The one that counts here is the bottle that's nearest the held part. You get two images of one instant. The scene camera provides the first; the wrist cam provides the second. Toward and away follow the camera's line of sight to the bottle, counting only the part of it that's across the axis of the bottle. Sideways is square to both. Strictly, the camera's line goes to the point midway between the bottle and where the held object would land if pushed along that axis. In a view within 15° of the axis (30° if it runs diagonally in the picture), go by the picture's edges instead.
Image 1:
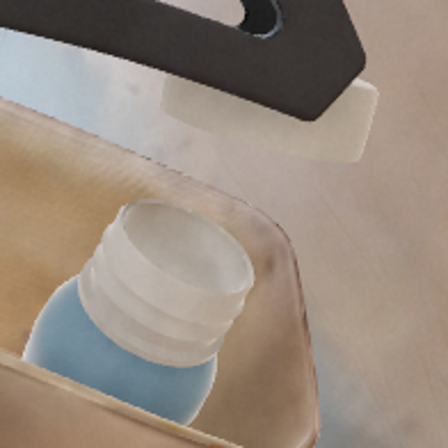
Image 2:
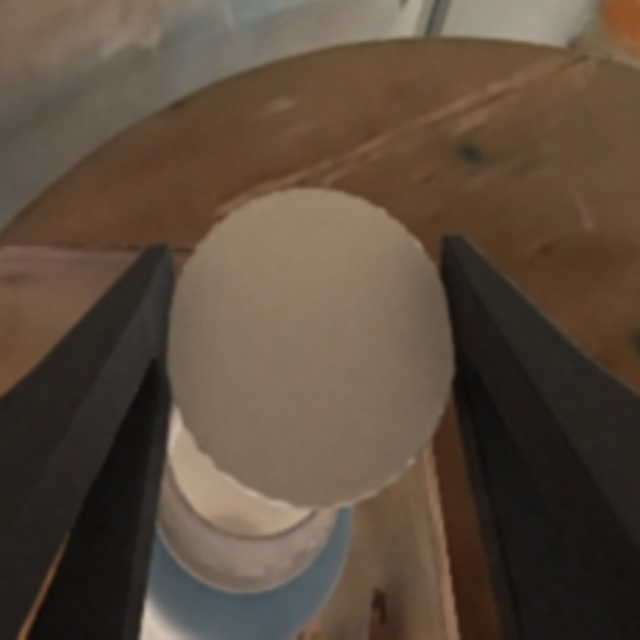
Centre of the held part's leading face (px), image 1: (260, 127)
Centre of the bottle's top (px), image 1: (189, 242)
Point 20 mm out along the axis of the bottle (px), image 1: (229, 170)
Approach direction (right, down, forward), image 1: [-0.34, 0.73, 0.59]
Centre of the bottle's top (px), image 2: (255, 429)
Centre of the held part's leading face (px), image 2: (310, 346)
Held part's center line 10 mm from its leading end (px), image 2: (309, 332)
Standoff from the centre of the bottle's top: 33.3 mm
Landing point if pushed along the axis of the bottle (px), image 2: (286, 430)
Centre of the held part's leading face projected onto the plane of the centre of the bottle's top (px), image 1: (187, 255)
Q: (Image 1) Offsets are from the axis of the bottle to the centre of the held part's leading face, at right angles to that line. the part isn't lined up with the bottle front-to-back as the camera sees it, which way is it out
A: forward, toward the camera
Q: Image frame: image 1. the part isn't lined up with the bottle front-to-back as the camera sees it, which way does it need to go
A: back, away from the camera
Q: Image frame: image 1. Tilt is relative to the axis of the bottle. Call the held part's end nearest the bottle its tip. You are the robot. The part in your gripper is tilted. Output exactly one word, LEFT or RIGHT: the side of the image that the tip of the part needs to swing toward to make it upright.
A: LEFT
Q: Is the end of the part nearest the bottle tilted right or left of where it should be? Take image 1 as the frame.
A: right
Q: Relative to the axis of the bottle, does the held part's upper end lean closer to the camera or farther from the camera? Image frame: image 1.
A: Farther
